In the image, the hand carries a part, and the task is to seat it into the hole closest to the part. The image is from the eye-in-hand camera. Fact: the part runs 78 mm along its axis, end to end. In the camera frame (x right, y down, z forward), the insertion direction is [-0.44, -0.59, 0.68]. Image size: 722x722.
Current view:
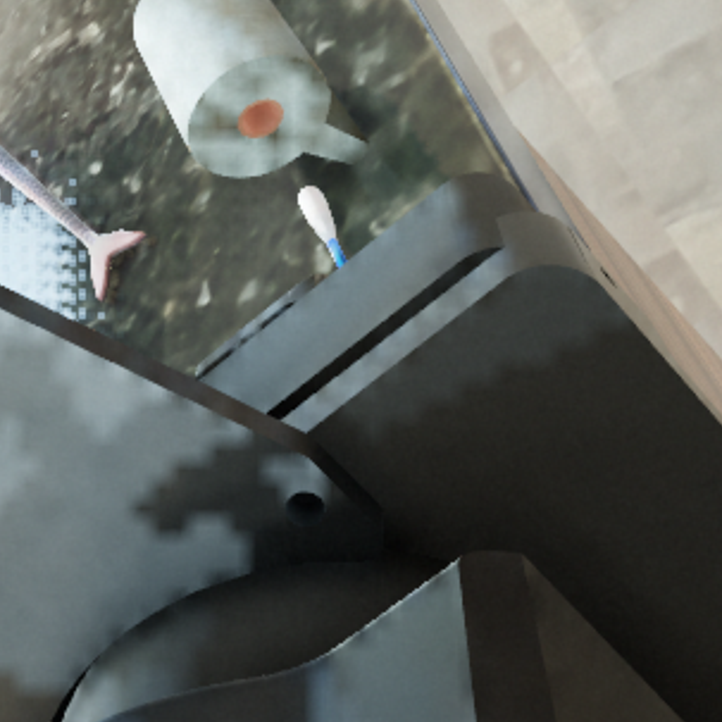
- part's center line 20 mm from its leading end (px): x=337, y=253
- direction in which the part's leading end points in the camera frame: [-0.39, -0.63, 0.67]
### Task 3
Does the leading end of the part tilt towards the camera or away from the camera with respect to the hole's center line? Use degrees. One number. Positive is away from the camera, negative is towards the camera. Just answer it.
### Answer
-1
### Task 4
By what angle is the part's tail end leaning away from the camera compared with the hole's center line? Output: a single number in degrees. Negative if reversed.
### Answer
+1
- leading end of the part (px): x=306, y=189
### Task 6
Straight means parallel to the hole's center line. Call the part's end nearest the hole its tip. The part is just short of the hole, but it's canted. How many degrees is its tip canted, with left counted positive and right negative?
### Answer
-4°
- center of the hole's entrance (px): x=260, y=118
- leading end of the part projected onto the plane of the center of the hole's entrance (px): x=260, y=113
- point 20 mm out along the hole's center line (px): x=290, y=168
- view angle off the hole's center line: 43°
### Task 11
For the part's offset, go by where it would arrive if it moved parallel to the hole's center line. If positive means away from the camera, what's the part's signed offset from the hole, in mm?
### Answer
-1.7 mm
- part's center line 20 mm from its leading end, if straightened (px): x=342, y=249
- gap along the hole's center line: 29.7 mm
